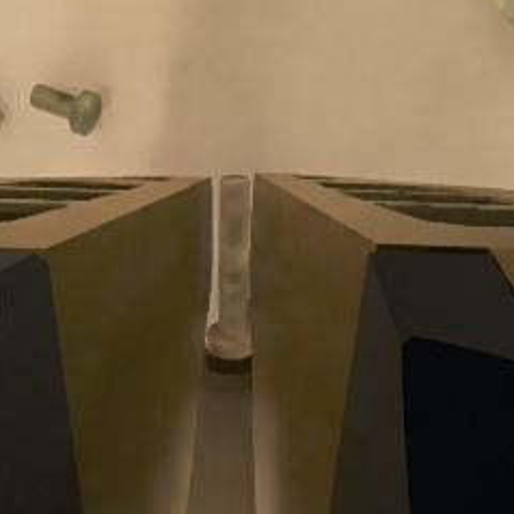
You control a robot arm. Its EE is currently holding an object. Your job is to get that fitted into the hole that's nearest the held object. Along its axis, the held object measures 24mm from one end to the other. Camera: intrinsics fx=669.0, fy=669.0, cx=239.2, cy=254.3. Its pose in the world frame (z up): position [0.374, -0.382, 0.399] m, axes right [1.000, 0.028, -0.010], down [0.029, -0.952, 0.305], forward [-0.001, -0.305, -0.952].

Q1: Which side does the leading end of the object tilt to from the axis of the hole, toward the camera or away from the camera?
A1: Away
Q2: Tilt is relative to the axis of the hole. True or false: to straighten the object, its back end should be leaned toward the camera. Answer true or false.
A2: false
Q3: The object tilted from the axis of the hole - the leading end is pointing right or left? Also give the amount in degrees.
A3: Right, 0.2°
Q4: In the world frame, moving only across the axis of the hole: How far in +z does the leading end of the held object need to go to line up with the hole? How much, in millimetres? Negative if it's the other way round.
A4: +1
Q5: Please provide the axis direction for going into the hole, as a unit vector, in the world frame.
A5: [0.00, -1.00, 0.00]
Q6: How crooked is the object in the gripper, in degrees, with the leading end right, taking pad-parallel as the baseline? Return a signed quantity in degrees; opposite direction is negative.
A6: +0.4
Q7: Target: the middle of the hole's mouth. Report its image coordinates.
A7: [230, 361]
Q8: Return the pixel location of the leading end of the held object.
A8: [231, 345]
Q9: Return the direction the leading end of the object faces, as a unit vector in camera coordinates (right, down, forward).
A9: [-0.02, 0.90, 0.43]
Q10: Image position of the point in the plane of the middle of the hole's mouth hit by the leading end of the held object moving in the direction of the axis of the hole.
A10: [231, 359]
